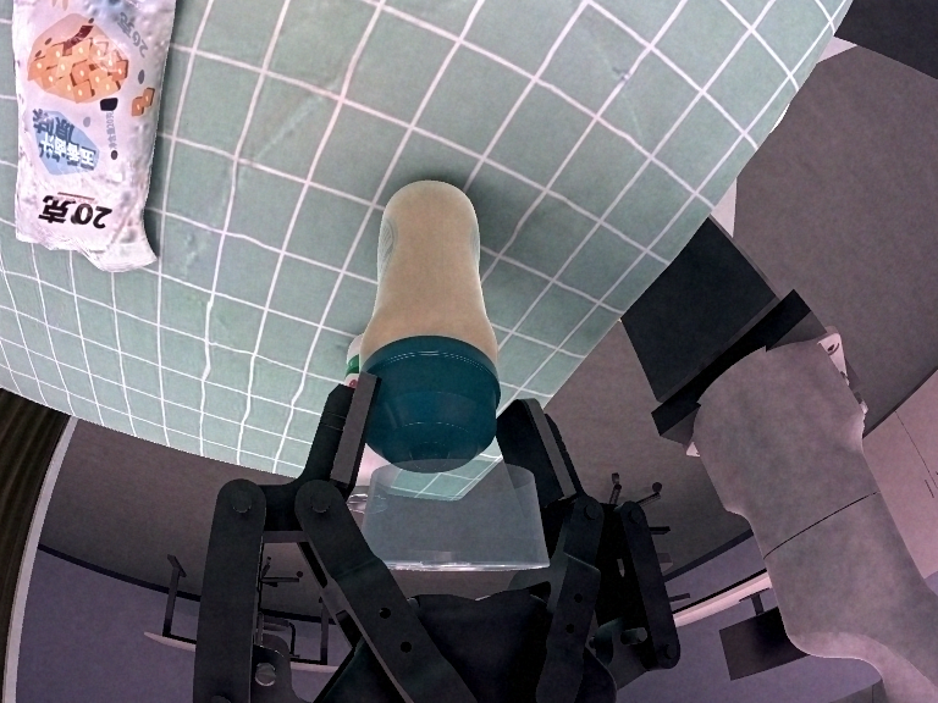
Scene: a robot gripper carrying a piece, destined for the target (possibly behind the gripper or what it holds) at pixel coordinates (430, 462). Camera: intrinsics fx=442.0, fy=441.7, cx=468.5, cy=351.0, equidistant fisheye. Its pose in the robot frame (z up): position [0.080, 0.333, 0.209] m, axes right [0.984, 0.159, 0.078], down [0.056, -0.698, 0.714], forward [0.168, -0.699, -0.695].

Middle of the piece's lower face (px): (452, 480)
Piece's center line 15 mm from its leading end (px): (452, 530)
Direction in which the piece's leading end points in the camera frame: [-0.01, -0.87, 0.49]
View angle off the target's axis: 60°
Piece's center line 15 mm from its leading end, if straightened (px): (455, 527)
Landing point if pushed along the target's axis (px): (451, 461)
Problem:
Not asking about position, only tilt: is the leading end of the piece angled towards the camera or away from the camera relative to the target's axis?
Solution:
Towards
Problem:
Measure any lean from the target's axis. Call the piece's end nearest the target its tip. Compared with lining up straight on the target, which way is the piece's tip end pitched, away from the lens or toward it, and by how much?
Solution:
Toward the lens, 15°
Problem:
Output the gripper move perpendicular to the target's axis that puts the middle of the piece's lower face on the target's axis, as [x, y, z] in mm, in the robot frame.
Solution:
[-6.3, -0.8, 0.0]
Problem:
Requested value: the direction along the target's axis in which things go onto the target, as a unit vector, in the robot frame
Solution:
[0.00, 0.00, -1.00]
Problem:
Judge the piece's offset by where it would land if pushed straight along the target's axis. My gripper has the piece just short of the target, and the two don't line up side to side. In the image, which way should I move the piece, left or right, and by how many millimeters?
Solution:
Left, 6.4 mm
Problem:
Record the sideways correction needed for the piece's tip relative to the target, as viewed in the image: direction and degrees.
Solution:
Left, 4°
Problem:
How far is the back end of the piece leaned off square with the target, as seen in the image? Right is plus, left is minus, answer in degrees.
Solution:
-4°
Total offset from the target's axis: 6.4 mm
